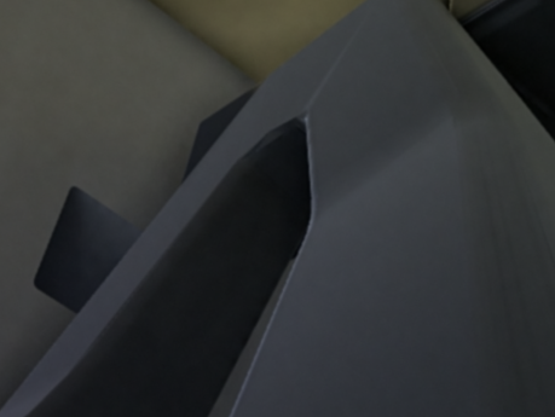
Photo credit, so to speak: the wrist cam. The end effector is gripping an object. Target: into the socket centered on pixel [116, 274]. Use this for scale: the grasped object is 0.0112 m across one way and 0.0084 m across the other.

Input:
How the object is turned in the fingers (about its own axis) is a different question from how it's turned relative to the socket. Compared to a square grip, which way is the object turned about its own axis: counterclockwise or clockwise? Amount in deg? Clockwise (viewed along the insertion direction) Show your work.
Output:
Across its leading end, its midline runs from [186, 158] to [286, 229]
Square in the fingers, that would run from [187, 154] to [285, 234]
So it's rolled about 5° counterclockwise
Answer: counterclockwise, 5 degrees
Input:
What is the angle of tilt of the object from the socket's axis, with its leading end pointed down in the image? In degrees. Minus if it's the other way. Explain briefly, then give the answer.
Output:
Leading end at [237, 194]
30 mm back along its center line: [515, 30]
If it were straight, that would be at [515, 31]
The difference has a component of 0.8 px up in the image
At about 14.68 px/mm, that's 0.8 / 14.68 = 0.1 mm
Its back end leans asin(0.1 / 30) = 0° that way
Answer: 0
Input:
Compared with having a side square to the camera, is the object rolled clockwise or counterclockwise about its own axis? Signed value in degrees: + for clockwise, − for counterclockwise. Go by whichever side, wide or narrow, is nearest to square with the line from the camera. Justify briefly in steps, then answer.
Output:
Across its leading end, its midline runs from [186, 158] to [286, 229]
Square to the camera, that would run from [203, 136] to [271, 254]
So it's rolled about 34° counterclockwise
Answer: -34
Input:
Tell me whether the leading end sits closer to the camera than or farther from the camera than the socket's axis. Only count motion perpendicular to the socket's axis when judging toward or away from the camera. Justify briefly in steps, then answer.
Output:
Leading end at [237, 194], socket at [116, 274]
Gap along the axis ≈ 4.0 mm
Pushed straight in, it lands at [207, 212]
Its miss has a component of 109.2 px farther from the camera
Scale that way ≈ 9.1 px/mm
Offset = 109.2 / 9.1 = 12.0 mm
Answer: farther
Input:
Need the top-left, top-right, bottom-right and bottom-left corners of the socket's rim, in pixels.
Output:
[72, 183], [191, 264], [161, 367], [31, 285]
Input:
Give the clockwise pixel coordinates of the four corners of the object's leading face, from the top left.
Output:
[197, 121], [294, 191], [277, 270], [173, 199]
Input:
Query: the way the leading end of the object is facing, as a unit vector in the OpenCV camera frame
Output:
[-0.65, 0.48, 0.59]
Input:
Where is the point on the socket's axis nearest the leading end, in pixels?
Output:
[146, 256]
